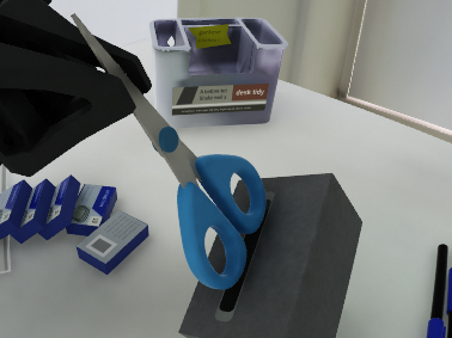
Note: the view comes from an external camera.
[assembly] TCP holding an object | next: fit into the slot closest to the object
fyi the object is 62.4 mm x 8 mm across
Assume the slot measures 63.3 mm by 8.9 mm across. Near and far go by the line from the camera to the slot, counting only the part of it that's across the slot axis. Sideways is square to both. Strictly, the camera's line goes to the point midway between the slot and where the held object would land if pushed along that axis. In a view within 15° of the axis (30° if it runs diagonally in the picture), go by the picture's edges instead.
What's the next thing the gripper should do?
Swing the object's rear end 4° toward the bottom of the picture, pivoting on its leading end. Move the object 3.3 mm toward the bottom of the picture and 1.3 mm to the far side. Then guide it straight in.
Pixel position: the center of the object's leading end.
[248, 245]
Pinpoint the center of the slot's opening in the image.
[246, 252]
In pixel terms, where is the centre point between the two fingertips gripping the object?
[136, 84]
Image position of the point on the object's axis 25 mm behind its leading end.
[223, 215]
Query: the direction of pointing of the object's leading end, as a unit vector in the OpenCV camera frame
[0.41, 0.65, 0.64]
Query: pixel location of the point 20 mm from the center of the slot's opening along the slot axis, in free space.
[224, 231]
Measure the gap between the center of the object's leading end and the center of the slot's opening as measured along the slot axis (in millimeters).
3.9 mm
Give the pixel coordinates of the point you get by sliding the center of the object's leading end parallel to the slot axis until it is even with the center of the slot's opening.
[252, 249]
